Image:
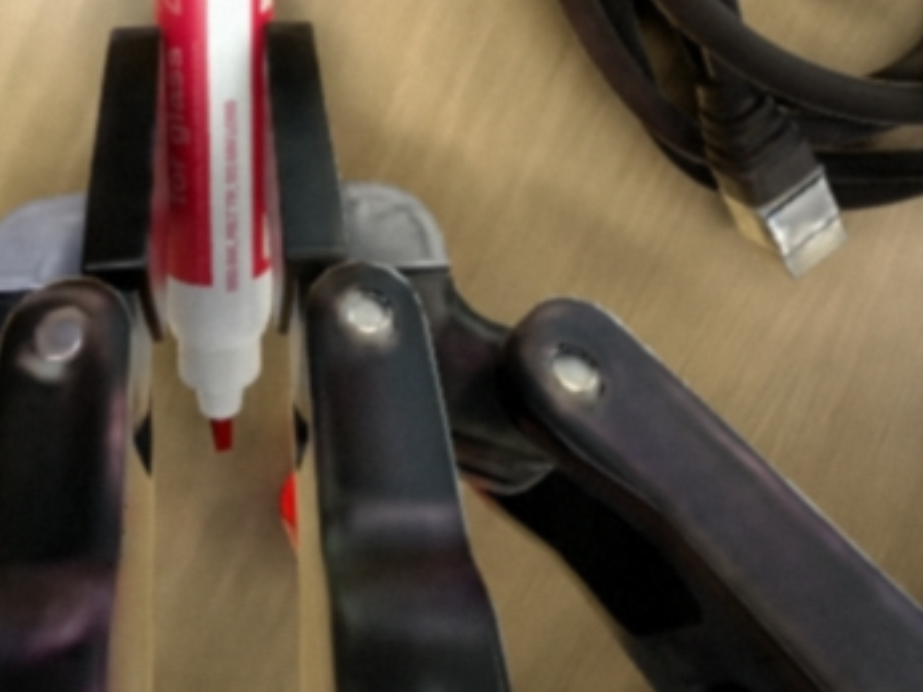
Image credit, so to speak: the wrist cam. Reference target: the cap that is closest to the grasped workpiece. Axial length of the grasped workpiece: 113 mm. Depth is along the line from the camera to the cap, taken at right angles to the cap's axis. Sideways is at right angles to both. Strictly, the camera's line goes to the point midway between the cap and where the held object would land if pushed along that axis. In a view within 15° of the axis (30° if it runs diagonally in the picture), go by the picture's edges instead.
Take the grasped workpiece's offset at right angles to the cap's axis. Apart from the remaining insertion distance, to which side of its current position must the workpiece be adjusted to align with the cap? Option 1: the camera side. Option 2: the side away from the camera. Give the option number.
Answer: 2
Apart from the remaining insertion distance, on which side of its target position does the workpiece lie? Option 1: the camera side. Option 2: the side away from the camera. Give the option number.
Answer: 1
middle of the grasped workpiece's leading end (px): (222, 445)
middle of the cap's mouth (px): (319, 488)
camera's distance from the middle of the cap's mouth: 14.2 cm
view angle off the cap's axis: 49 deg
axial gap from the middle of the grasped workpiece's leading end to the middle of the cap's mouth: 18.9 mm
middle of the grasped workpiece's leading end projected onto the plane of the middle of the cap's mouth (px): (270, 535)
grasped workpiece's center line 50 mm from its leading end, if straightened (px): (79, 179)
